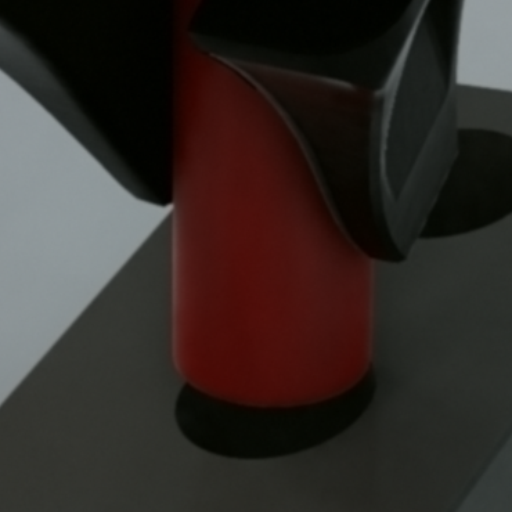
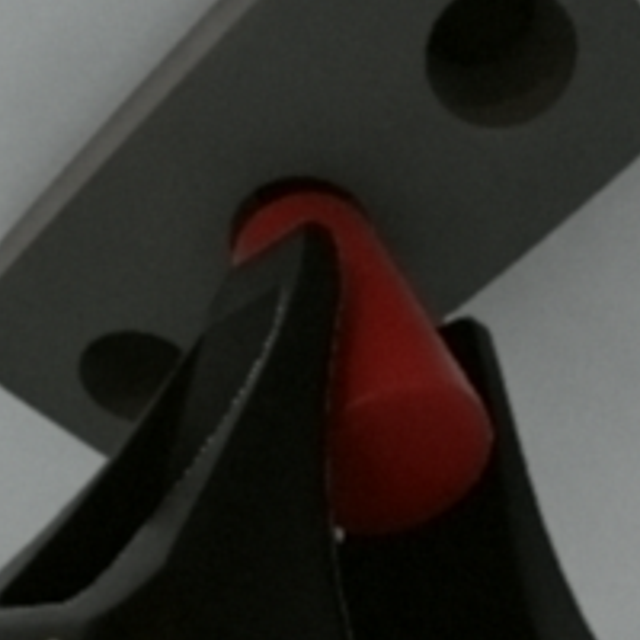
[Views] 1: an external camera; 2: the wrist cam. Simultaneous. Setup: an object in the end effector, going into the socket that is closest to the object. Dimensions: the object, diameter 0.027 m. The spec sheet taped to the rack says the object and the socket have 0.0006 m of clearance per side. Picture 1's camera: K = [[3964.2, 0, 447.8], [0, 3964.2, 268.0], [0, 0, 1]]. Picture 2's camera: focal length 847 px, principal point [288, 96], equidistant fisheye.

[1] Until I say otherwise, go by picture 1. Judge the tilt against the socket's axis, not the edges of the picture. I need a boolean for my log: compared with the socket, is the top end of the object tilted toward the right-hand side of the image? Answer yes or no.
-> yes
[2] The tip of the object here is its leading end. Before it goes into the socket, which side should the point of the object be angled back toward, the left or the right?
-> It should be angled back toward the right.
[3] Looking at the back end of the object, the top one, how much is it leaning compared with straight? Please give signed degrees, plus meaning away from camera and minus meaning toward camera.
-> +6°
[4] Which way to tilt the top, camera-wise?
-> Toward the camera.
